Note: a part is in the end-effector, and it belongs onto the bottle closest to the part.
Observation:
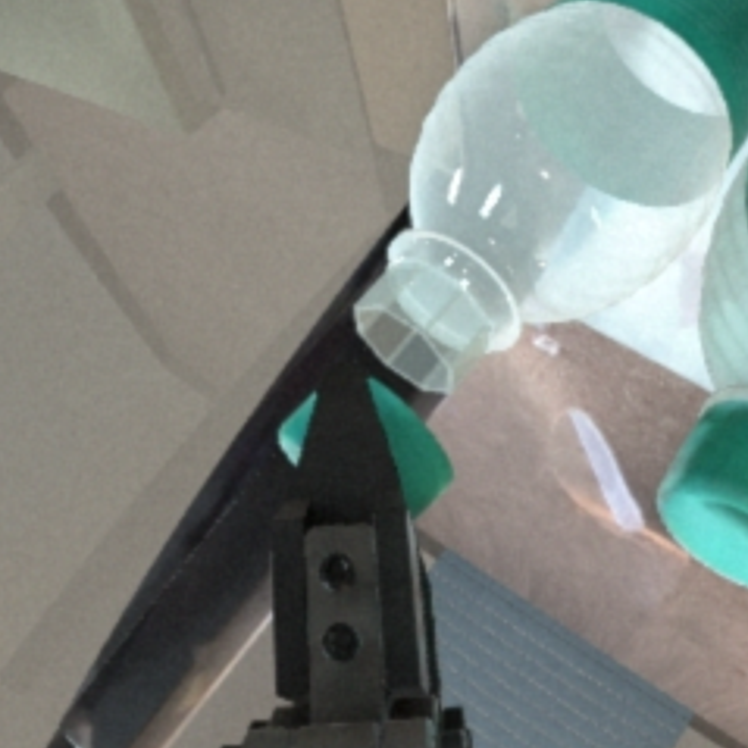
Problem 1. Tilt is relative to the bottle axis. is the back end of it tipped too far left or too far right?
left
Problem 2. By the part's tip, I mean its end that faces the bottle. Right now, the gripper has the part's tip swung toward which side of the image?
Right
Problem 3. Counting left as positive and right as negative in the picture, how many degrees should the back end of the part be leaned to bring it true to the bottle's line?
-5°
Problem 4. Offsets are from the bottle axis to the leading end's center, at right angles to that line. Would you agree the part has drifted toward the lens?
No
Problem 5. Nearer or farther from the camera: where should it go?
nearer
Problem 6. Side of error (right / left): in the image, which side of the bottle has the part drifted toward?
Right
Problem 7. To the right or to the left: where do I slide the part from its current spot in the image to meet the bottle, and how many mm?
To the left, 8 mm
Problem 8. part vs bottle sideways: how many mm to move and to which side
8 mm, left
